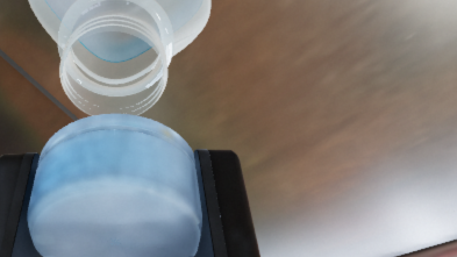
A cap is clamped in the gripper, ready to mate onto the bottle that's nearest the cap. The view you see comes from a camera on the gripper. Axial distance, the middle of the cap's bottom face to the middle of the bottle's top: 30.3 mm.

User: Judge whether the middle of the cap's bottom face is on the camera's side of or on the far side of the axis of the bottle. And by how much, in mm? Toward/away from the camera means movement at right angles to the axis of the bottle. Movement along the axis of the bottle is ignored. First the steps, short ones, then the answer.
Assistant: Leading end at (117, 174), bottle at (113, 78)
Gap along the axis ≈ 30.3 mm
Pushed straight on, it lands at (121, 88)
Its miss has a component of 8.9 px away from the camera
Scale that way ≈ 3.45 px/mm
Offset = 8.9 / 3.45 = 2.6 mm
Final answer: Far side, 2.6 mm

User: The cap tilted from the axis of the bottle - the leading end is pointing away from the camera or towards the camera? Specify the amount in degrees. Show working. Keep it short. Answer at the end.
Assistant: If it were straight, the cap would be seen about 46° from end-on
It's seen about 47° from end-on
Its tail end leans 47 - 46 = 1° away from the camera, so its leading end points towards the camera
Final answer: Towards, 1°

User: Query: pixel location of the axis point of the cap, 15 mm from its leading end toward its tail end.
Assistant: (114, 238)

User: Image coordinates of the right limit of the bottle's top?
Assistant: (167, 81)

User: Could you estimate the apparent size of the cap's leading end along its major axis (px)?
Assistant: 159 px

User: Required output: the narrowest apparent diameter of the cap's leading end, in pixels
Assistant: 109 px

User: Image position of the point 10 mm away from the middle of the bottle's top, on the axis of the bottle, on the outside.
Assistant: (111, 102)
